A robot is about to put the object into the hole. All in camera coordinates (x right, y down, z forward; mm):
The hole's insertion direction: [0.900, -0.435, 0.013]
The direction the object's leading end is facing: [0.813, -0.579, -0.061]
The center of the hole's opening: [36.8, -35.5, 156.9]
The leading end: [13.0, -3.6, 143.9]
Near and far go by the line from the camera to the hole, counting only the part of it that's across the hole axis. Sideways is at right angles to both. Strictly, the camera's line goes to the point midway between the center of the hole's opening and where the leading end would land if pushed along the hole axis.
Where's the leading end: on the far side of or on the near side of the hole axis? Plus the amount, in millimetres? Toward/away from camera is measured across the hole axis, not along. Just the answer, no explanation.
Near side, 13.4 mm

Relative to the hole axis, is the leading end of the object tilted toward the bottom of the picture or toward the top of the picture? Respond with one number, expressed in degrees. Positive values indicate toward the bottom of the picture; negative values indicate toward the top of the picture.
-10

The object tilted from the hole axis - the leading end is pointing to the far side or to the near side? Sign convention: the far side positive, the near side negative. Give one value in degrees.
-4

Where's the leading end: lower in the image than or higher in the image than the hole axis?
Lower
